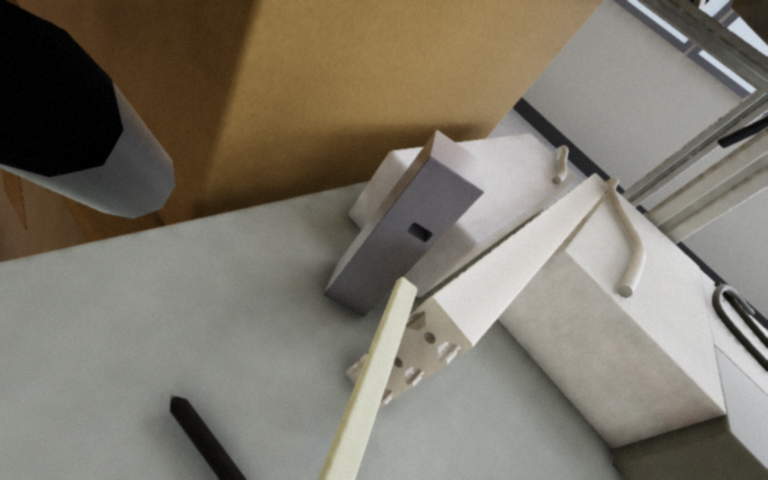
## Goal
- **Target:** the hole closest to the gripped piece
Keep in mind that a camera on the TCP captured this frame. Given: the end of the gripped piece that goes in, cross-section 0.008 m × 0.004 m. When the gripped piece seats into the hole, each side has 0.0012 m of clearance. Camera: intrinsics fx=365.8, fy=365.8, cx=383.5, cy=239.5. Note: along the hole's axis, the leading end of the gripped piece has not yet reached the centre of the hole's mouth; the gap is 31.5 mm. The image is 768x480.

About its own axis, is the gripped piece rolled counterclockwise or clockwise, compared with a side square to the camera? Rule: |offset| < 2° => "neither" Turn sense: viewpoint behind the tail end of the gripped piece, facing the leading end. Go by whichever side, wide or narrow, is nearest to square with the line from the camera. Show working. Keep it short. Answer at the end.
Across its leading end, its midline runs from (399, 277) to (415, 290)
Square to the camera, that would run from (397, 280) to (417, 287)
So it's rolled about 26° clockwise
Answer: Clockwise
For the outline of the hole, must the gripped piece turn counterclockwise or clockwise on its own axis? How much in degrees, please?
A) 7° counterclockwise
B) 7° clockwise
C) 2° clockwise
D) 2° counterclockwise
A
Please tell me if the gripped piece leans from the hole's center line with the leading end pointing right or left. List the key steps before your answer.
Leading end at (407, 283)
50 mm back along its center line: (360, 414)
If it were straight, that would be at (379, 415)
The difference has a component of 19.4 px left
At about 3.77 px/mm, that's 19.4 / 3.77 = 5.1 mm
Its tail end leans asin(5.1 / 50) = 6° that way, so its leading end points right
Answer: Right
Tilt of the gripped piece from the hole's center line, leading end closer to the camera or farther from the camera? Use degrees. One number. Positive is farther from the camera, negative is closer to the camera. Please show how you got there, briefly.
If it were straight, the gripped piece would be seen about 45° from end-on
It's seen about 48° from end-on
Its tail end leans 48 - 45 = 3° farther from the camera, so its leading end points closer to the camera
Answer: -3
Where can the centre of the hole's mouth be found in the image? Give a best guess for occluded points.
(420, 232)
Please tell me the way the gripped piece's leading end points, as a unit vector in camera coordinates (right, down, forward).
[0.30, -0.61, 0.73]
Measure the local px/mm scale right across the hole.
2.3
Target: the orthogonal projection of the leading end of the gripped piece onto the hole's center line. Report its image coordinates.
(409, 282)
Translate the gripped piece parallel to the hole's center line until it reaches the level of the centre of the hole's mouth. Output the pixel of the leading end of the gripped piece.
(418, 233)
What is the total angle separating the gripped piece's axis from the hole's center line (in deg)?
7
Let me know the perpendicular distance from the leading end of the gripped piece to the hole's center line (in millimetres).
1.1
